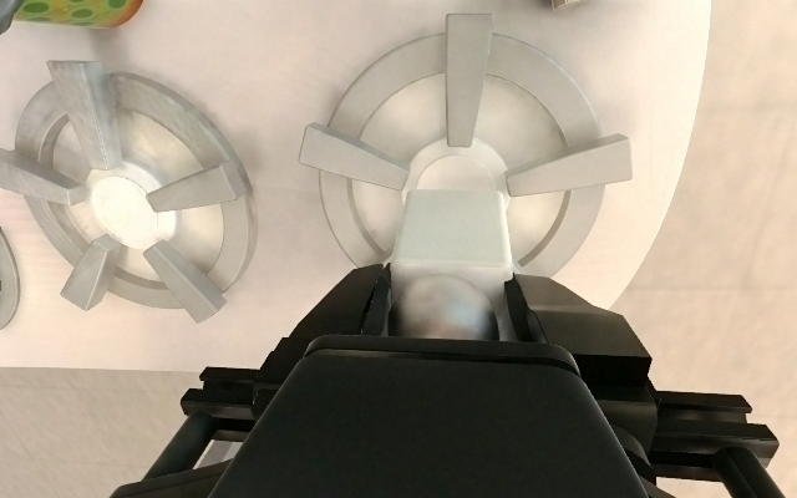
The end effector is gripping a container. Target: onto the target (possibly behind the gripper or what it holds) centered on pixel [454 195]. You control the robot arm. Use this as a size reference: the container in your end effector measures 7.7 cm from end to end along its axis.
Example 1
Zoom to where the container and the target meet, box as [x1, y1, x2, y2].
[380, 100, 660, 380]
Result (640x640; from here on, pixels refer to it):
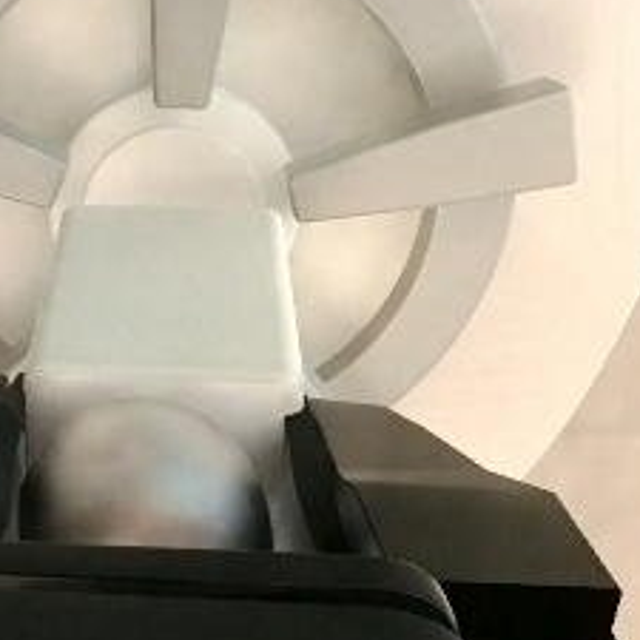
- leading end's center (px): x=166, y=307
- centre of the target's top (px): x=171, y=218
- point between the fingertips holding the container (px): x=160, y=446
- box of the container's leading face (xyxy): [61, 203, 282, 404]
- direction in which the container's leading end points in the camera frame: [0.14, -0.40, 0.91]
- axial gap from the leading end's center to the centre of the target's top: 33.5 mm
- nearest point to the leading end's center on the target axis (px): x=170, y=280
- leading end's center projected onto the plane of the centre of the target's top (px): x=168, y=241
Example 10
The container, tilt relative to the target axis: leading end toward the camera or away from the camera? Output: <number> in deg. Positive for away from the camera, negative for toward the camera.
2
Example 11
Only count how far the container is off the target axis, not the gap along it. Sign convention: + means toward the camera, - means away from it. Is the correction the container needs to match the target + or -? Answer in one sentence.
The correction is +.
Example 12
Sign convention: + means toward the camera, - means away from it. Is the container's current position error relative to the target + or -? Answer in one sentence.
The error is -.
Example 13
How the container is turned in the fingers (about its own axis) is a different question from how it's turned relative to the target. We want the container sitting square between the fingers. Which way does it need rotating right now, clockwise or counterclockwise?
It needs rotating counterclockwise, by 2°.
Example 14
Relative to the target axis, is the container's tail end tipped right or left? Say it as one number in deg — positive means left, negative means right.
0
